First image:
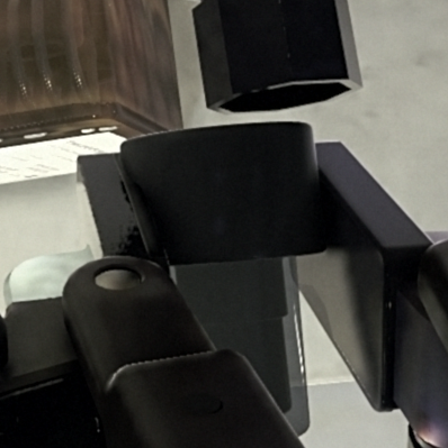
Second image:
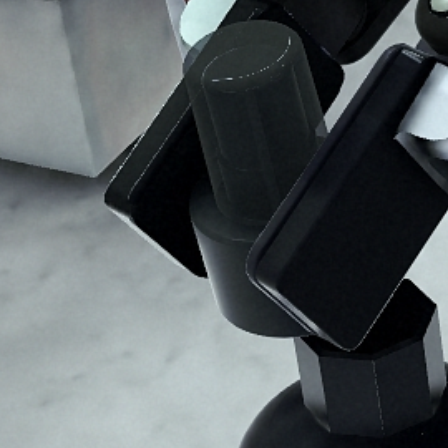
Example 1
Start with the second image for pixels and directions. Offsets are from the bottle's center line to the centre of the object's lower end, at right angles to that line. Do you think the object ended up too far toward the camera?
No
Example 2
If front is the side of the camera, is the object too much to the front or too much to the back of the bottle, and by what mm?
Too much to the back, 5.8 mm.
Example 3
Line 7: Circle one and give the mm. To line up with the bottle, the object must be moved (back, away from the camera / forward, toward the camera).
Forward, toward the camera, 5.8 mm
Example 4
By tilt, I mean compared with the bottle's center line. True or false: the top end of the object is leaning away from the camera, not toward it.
False
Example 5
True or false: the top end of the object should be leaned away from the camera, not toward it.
True
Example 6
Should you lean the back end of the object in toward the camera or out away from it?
away
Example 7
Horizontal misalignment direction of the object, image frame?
left
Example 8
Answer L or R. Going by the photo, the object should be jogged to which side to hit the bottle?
R
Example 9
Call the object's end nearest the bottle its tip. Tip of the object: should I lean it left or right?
Left.
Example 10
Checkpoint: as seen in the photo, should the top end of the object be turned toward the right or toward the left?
right
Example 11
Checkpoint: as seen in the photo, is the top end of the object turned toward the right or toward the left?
left
